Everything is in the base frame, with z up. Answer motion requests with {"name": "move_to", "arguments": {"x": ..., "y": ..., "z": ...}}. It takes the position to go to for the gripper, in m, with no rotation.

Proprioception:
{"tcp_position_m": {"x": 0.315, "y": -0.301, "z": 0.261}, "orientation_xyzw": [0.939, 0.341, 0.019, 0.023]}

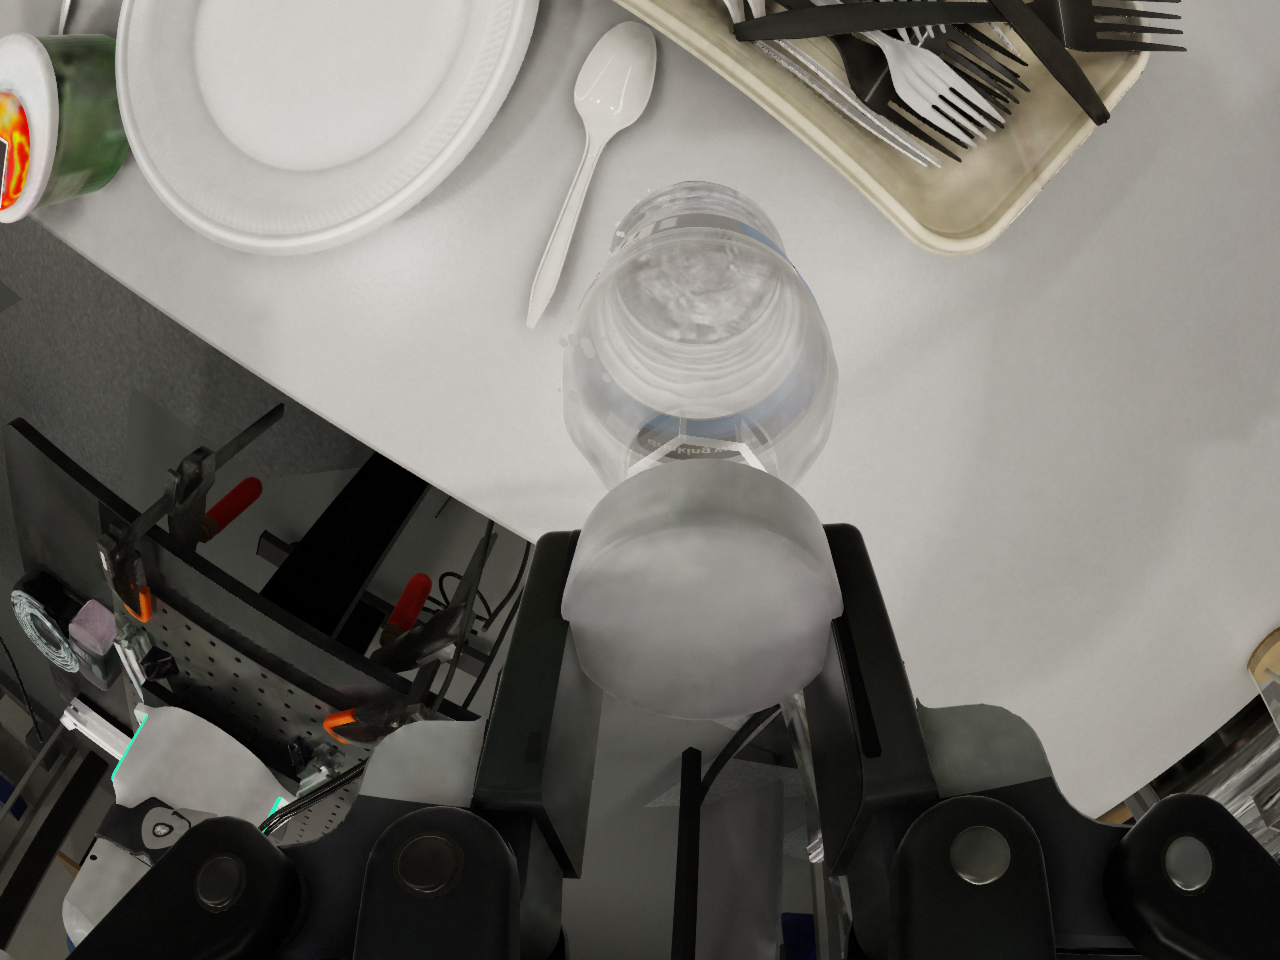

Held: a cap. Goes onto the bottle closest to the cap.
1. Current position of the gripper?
{"x": 0.315, "y": -0.301, "z": 0.261}
